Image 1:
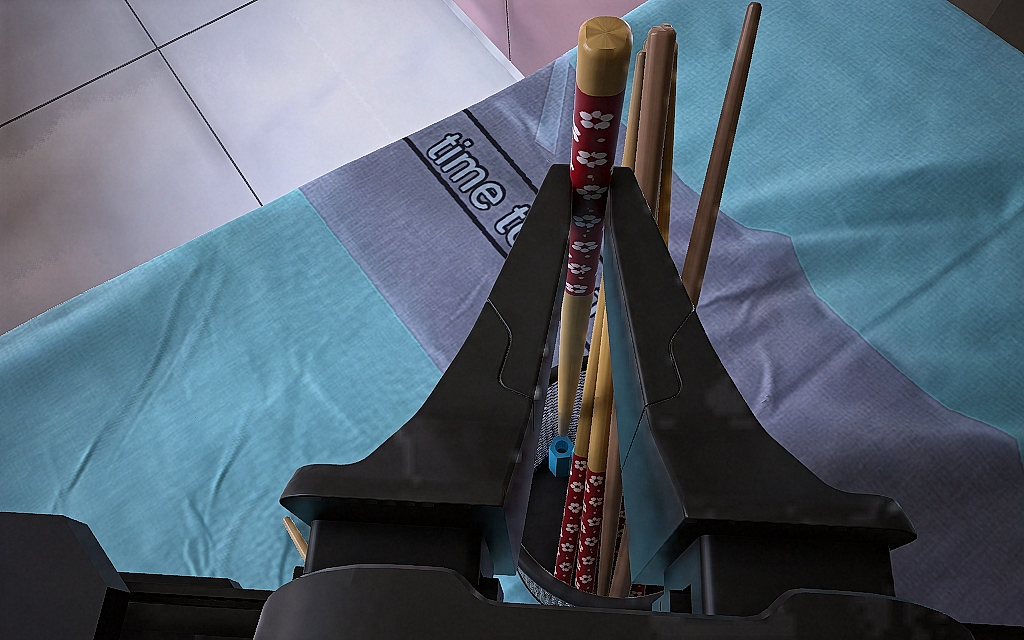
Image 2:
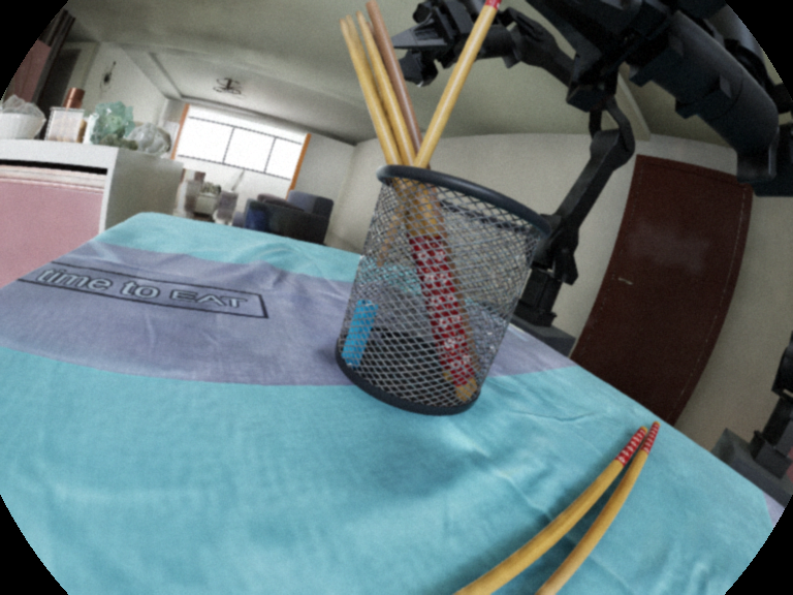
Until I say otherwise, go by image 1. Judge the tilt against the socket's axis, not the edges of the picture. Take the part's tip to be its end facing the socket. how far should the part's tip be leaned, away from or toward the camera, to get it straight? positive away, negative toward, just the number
-4°

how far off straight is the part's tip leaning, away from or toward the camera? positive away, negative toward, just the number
+4°
